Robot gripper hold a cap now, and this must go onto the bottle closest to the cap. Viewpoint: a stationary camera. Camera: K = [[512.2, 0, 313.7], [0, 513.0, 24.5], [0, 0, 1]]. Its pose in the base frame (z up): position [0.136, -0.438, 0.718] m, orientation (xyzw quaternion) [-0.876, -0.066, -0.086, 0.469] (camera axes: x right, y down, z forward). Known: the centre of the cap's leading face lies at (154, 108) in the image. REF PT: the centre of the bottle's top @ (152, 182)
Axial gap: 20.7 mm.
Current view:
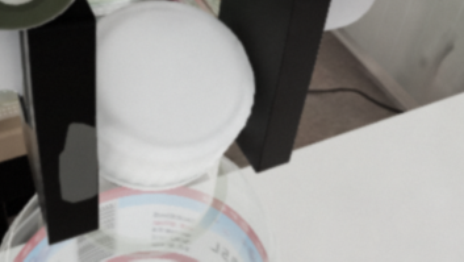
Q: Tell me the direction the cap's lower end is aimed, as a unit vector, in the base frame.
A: [-0.23, 0.35, -0.91]

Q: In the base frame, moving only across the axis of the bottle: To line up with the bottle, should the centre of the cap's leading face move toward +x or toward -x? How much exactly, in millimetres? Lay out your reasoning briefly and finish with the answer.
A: Move to the right ≈ 0.3 mm, along [0.97, 0.24, 0.00]
Move away from the viewer ≈ 0.5 mm, along [-0.24, 0.97, 0.00]
x: 0.3 × 0.97 + 0.5 × -0.24 = 0.2 mm
=> 0.2 mm +x

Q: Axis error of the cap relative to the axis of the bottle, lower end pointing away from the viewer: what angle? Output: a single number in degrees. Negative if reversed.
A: 23

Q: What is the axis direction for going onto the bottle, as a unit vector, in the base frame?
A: [0.00, 0.00, -1.00]

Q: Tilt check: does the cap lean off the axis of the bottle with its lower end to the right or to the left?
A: Left

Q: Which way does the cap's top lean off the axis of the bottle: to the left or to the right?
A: Right
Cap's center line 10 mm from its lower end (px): (165, 84)
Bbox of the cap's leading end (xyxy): [65, 37, 233, 190]
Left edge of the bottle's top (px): (69, 184)
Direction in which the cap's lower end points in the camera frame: [-0.41, 0.50, 0.76]
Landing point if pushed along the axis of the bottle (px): (150, 184)
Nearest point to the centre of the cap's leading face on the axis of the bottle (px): (156, 106)
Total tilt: 25°
